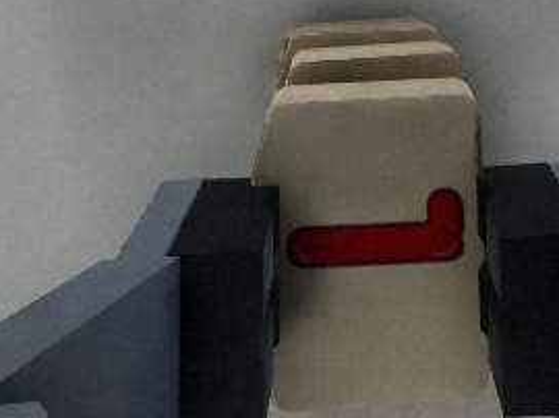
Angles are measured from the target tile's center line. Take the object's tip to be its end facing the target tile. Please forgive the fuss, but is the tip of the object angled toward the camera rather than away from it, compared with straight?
Yes
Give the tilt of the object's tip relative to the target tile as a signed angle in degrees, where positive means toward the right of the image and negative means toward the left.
+5°
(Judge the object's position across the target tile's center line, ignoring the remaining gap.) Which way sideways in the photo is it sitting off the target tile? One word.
left
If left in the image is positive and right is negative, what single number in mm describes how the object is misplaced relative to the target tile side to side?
+1.8 mm
